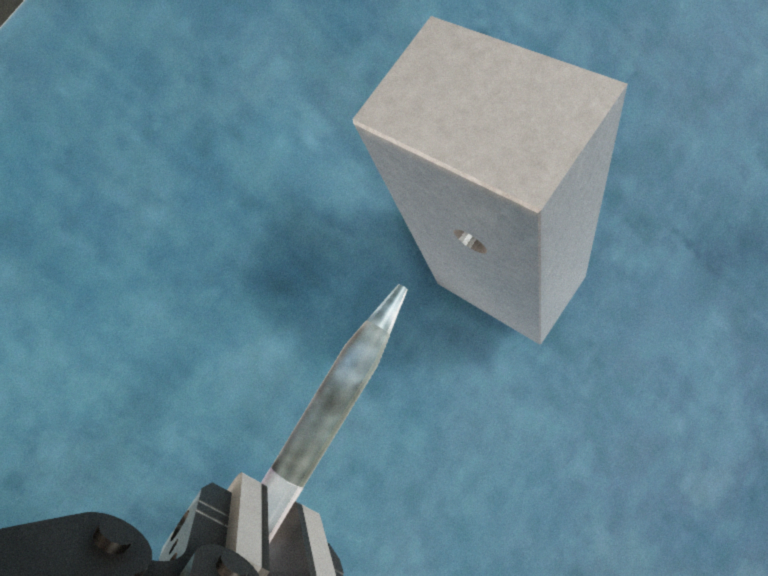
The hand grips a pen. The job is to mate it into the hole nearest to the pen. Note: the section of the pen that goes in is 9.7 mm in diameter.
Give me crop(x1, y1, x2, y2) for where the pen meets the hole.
crop(260, 120, 530, 390)
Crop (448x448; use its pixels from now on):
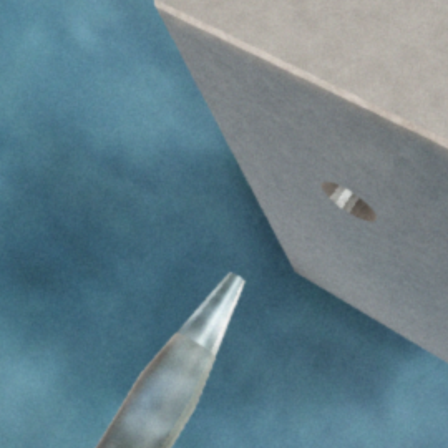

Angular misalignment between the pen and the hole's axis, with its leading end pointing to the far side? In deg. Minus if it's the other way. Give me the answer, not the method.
4

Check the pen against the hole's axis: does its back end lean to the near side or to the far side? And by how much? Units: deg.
Near side, 4°

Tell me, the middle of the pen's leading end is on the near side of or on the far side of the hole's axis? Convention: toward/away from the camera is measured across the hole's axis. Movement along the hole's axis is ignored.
Near side

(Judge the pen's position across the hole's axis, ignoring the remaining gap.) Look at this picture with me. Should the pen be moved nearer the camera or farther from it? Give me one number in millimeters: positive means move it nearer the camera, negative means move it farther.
-3.0 mm
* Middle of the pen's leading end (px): [236, 277]
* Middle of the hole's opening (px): [348, 201]
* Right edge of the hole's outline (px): [376, 220]
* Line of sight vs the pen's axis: 78°
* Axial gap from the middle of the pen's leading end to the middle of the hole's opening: 21.1 mm
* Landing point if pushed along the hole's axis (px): [312, 170]
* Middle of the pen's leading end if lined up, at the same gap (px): [274, 307]
